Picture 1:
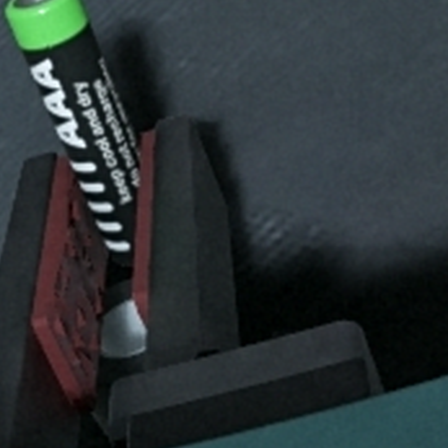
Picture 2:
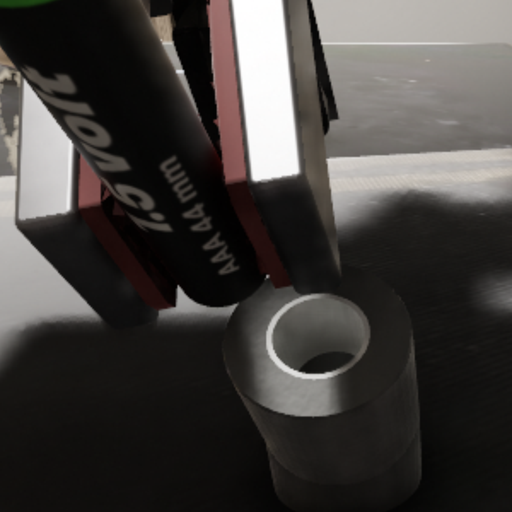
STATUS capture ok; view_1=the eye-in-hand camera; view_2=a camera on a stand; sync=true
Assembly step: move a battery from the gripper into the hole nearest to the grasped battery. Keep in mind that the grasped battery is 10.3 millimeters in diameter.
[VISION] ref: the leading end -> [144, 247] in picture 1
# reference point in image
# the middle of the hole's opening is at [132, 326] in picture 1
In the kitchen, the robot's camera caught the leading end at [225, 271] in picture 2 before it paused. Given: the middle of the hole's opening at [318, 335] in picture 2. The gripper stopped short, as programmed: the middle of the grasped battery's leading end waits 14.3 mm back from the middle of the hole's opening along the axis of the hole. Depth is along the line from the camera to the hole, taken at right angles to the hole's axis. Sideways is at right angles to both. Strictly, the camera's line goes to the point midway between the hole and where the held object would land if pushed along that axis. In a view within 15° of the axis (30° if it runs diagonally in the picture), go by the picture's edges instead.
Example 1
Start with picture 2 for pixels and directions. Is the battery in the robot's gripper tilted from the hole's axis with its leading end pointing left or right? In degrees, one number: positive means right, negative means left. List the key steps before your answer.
Leading end at [225, 271]
30 mm back along its center line: [89, 50]
If it were straight, that would be at [116, 28]
The difference has a component of 32.3 px left
At about 13.79 px/mm, that's 32.3 / 13.79 = 2.3 mm
Its tail end leans asin(2.3 / 30) = 4° that way, so its leading end points right
Answer: 4

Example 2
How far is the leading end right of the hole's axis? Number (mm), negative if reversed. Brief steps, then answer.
Leading end at [225, 271], hole at [318, 335]
Gap along the axis ≈ 14.3 mm
Pushed straight in, it lands at [255, 339]
Its miss has a component of 60.3 px left
Scale that way ≈ 7.64 px/mm
Offset = 60.3 / 7.64 = 7.9 mm
Answer: -7.9

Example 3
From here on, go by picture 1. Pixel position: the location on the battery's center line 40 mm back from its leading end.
[47, 15]

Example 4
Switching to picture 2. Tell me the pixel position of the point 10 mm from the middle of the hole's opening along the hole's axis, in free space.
[304, 289]

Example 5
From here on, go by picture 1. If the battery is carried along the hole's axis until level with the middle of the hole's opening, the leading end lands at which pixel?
[181, 314]

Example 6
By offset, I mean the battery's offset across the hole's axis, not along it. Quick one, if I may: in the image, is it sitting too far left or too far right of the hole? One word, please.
right
